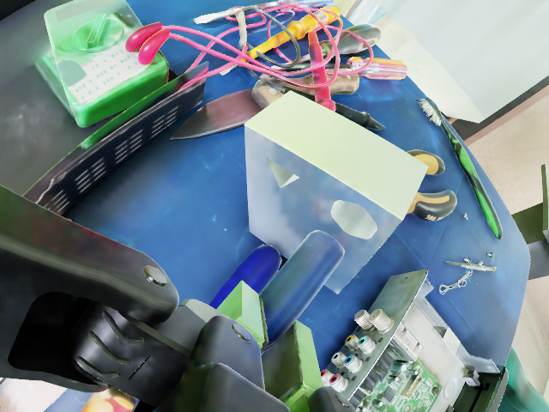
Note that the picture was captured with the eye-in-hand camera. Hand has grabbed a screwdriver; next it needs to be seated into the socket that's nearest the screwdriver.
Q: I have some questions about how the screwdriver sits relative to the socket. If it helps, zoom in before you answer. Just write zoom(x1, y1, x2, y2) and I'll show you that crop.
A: zoom(240, 160, 440, 360)
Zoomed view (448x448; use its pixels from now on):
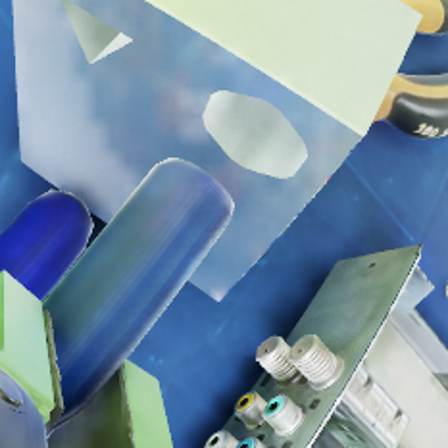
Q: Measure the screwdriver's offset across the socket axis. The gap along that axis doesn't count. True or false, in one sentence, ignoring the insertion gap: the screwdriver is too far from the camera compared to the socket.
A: True, it is too far from the camera.
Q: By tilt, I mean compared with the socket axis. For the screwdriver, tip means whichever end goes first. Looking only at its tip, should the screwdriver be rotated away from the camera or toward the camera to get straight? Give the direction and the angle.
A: Away from the camera, 8°
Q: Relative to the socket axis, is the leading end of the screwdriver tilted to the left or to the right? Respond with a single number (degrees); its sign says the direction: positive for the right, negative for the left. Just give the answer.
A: 1
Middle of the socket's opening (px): (253, 136)
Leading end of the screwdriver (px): (202, 181)
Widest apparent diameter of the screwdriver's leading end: 84 px
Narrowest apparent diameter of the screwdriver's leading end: 31 px
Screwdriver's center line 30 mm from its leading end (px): (87, 328)
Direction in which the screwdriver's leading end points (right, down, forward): [0.63, -0.71, 0.33]
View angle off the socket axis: 55 degrees
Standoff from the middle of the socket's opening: 9.9 mm
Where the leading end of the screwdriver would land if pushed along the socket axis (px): (232, 140)
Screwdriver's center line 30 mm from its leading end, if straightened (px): (91, 326)
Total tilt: 8 degrees
